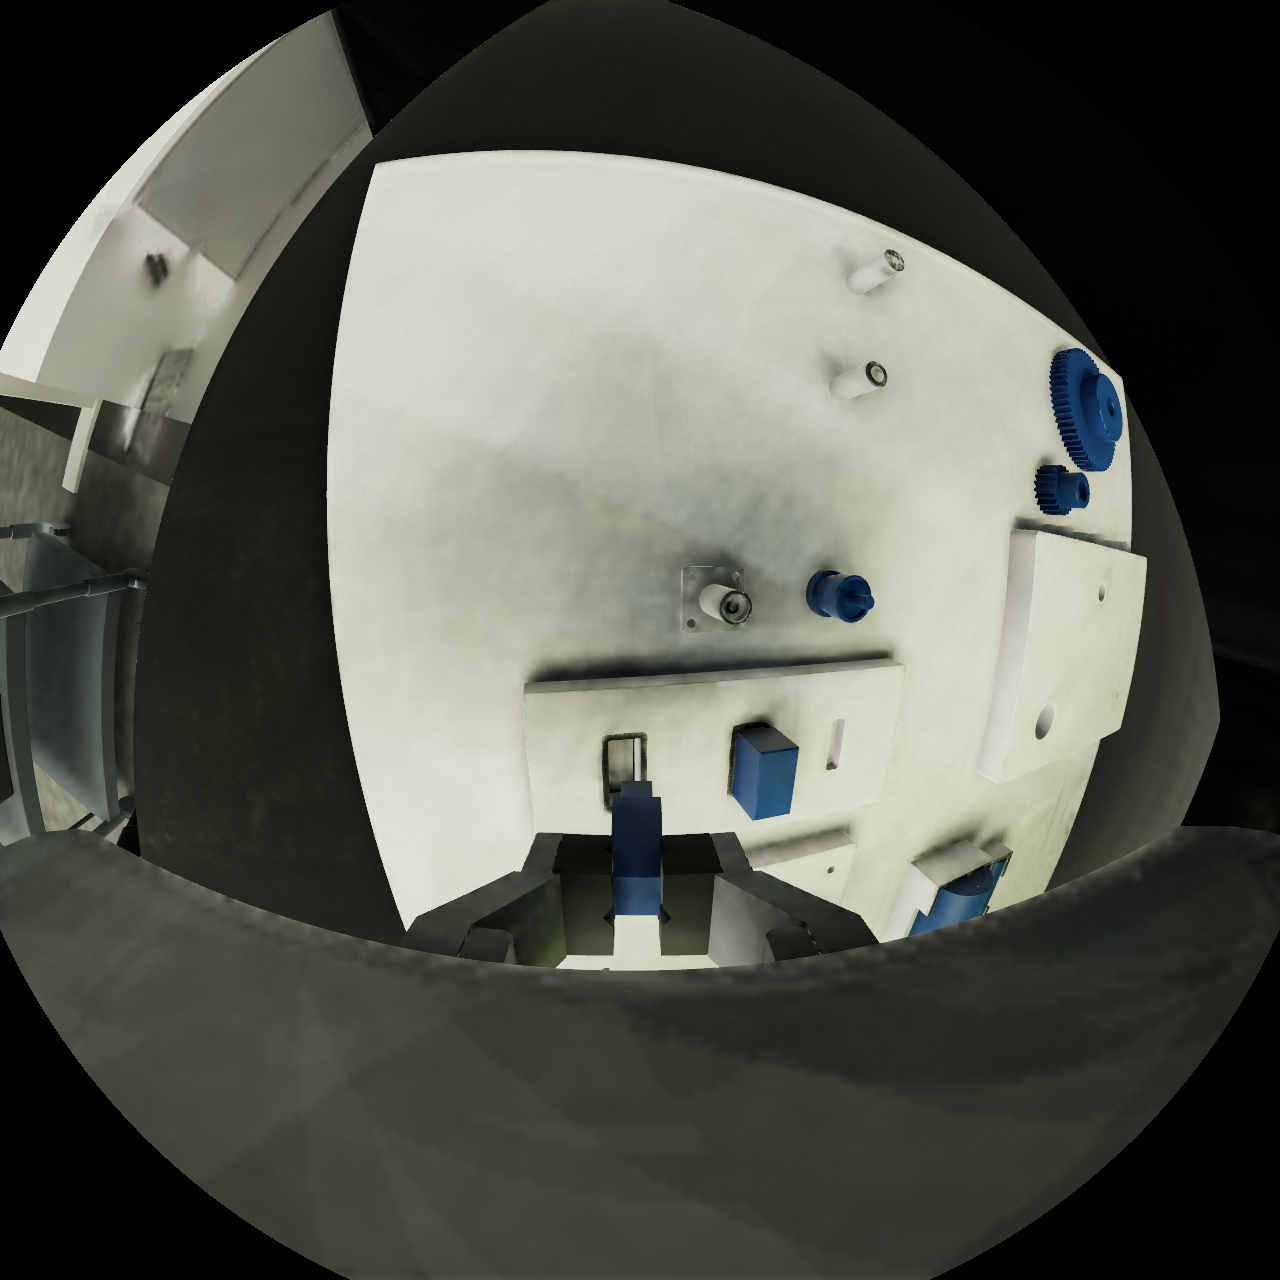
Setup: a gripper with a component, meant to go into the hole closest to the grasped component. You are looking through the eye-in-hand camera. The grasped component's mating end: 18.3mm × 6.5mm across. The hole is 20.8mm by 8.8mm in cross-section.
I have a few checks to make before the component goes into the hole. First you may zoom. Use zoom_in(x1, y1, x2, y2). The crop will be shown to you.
zoom_in(490, 660, 790, 960)
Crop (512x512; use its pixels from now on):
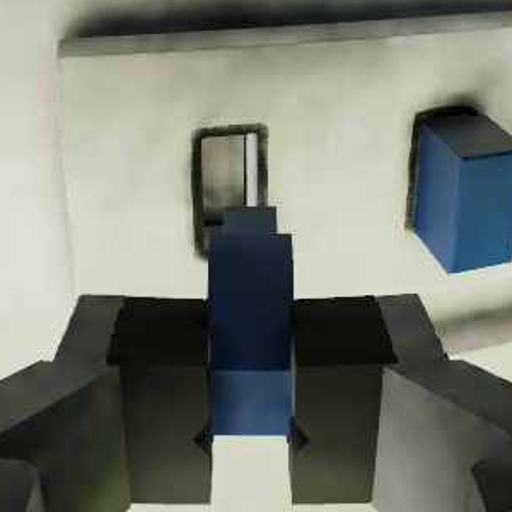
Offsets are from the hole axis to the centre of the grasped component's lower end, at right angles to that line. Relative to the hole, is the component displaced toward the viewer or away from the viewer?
Toward the viewer
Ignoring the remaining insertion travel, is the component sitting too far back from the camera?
No.
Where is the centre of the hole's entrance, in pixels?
[230, 195]
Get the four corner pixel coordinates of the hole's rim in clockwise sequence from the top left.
[200, 137], [258, 132], [258, 248], [203, 254]
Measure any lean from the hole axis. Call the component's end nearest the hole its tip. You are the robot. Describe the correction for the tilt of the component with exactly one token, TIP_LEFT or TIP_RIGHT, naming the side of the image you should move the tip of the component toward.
TIP_LEFT
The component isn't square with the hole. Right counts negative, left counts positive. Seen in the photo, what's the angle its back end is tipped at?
11°
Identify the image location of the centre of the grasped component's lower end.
[249, 266]
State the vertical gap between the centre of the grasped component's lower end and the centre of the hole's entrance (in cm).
2.30
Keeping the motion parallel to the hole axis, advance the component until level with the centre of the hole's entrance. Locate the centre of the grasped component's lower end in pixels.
[219, 187]
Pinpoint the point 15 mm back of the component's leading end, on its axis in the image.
[249, 337]
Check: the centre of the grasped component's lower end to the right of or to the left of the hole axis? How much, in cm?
0.12 cm left
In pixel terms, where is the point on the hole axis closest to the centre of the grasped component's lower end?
[262, 275]
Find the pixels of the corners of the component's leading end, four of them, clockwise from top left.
[224, 205], [276, 206], [273, 320], [224, 320]
